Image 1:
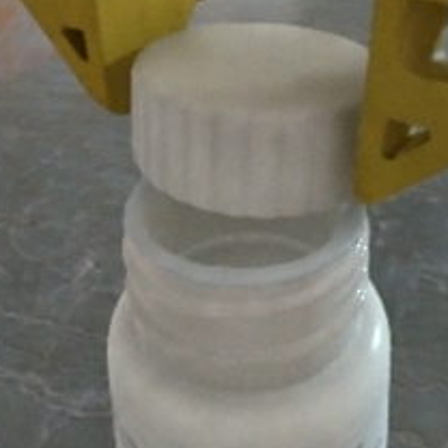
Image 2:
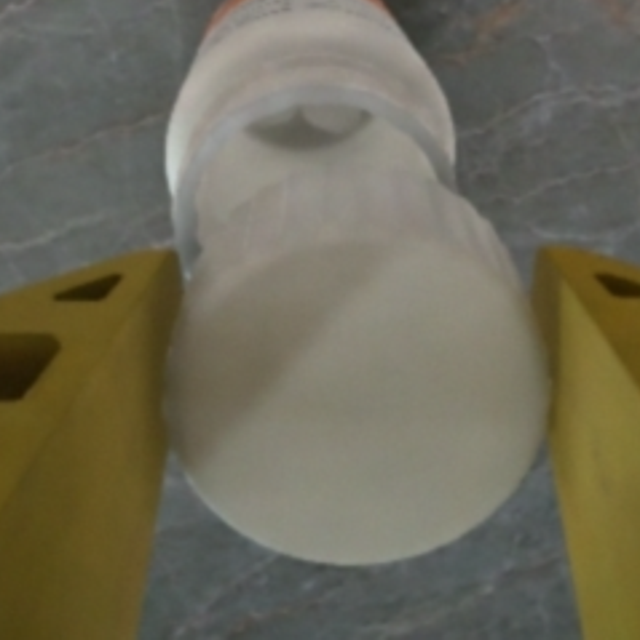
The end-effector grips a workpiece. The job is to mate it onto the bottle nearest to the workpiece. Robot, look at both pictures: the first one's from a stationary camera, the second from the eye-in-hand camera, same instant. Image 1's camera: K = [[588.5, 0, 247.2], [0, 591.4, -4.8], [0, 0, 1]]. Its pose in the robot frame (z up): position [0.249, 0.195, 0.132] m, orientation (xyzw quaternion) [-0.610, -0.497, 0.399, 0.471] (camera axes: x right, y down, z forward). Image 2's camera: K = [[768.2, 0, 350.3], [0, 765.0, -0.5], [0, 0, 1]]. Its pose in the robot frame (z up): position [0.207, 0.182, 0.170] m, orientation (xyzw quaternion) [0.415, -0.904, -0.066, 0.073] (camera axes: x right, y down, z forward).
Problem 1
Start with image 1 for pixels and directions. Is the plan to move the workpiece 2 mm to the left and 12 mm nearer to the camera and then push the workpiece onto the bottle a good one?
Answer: No. Swing the workpiece's tail end 3° to the left, pivoting on its leading end. Then make that move, and guide it straight on.
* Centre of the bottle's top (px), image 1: (244, 197)
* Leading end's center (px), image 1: (258, 141)
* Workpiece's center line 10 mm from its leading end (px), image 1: (260, 86)
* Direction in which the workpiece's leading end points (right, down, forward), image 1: [-0.03, 0.97, 0.26]
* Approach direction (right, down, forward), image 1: [0.02, 0.97, 0.24]
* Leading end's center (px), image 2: (353, 320)
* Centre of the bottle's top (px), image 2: (319, 223)
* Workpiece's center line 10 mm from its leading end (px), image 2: (356, 374)
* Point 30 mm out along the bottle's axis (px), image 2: (332, 386)
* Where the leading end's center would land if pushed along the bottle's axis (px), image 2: (352, 308)
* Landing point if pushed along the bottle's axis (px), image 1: (258, 156)
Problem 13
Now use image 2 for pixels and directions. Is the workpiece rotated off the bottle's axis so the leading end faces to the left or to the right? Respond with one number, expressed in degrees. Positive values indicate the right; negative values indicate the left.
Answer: +3
